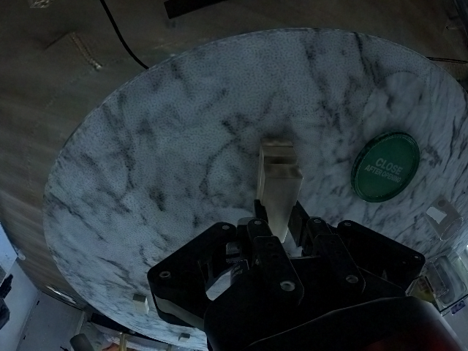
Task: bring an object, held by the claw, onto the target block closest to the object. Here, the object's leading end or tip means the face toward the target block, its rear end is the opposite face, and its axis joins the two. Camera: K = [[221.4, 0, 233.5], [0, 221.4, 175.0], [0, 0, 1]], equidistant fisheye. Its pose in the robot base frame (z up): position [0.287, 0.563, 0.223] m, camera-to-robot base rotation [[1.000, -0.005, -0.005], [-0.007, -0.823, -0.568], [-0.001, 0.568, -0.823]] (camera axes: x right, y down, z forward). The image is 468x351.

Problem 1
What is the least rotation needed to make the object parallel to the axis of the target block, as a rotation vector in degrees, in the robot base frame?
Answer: [-5, 1, 0]
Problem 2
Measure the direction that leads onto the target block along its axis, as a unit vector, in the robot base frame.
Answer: [0.00, 0.00, -1.00]
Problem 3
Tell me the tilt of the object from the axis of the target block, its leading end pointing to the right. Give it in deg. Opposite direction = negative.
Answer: 2.0
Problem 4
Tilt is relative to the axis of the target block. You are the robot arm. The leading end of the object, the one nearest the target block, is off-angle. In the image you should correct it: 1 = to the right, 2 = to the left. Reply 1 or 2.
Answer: 2
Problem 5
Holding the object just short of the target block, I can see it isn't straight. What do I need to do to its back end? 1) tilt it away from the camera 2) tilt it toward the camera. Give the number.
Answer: 2
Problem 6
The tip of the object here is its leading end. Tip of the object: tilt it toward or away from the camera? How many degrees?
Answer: Away, 4.9°
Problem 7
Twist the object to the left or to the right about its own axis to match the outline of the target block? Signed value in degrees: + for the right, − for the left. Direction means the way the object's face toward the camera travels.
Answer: -1.1
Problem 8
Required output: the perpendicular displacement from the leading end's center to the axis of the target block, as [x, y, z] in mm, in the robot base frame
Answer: [2.2, 0.5, 0.0]
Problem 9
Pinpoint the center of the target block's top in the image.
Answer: (276, 197)
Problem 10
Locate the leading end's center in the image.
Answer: (274, 201)
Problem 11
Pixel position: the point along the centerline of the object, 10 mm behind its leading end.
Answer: (275, 211)
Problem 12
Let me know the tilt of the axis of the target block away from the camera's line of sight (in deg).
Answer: 41.5
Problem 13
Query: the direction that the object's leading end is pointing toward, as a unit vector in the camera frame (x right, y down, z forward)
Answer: [0.01, -0.64, 0.77]
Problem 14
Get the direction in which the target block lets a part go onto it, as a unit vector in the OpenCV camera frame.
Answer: [0.00, -0.57, 0.82]
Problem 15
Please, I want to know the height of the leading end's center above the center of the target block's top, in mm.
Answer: 5.2
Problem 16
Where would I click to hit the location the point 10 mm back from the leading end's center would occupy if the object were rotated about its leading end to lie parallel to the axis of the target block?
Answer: (275, 210)
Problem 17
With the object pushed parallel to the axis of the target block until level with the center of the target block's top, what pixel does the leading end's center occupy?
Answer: (273, 197)
